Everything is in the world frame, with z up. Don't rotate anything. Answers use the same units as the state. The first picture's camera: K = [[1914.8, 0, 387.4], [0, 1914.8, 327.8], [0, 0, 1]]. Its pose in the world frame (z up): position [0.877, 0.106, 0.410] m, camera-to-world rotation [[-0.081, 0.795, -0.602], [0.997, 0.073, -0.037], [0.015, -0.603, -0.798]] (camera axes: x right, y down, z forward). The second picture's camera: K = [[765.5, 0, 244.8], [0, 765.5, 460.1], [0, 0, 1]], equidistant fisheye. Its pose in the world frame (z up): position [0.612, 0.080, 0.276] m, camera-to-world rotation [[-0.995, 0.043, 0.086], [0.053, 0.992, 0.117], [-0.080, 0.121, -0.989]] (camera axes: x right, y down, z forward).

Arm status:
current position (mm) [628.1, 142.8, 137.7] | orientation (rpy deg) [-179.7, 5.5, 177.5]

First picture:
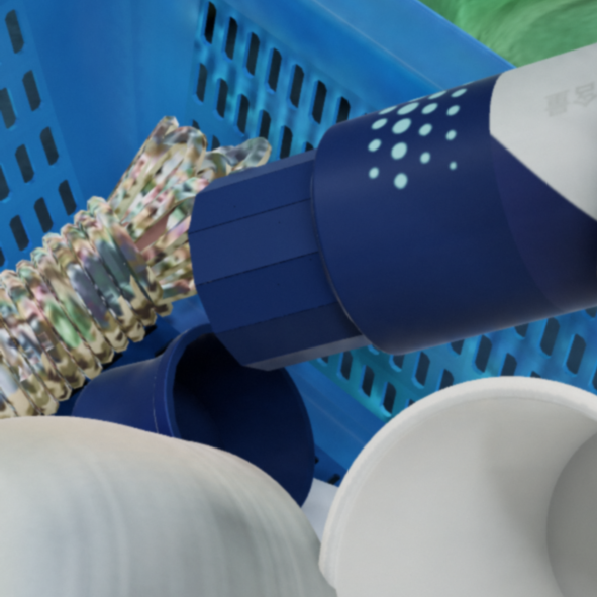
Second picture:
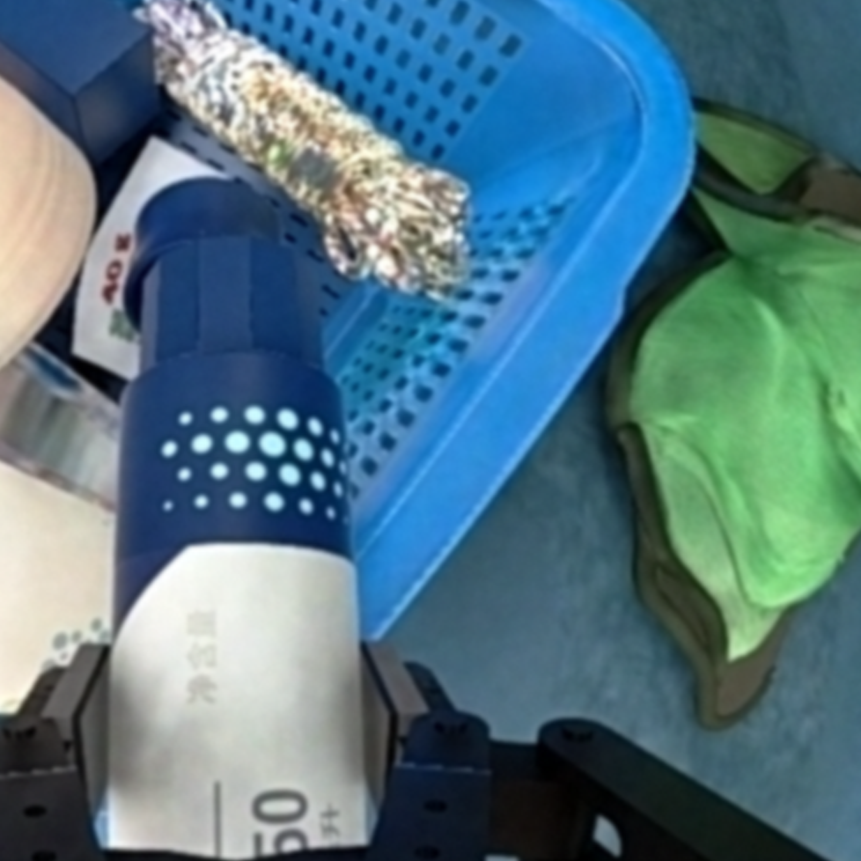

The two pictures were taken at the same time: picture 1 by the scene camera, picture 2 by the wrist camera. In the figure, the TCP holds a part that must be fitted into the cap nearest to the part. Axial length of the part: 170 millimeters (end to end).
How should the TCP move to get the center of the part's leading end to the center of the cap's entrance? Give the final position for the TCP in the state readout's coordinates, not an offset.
[639.9, 142.8, 99.8]

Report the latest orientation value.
[-179.7, 5.5, 177.5]
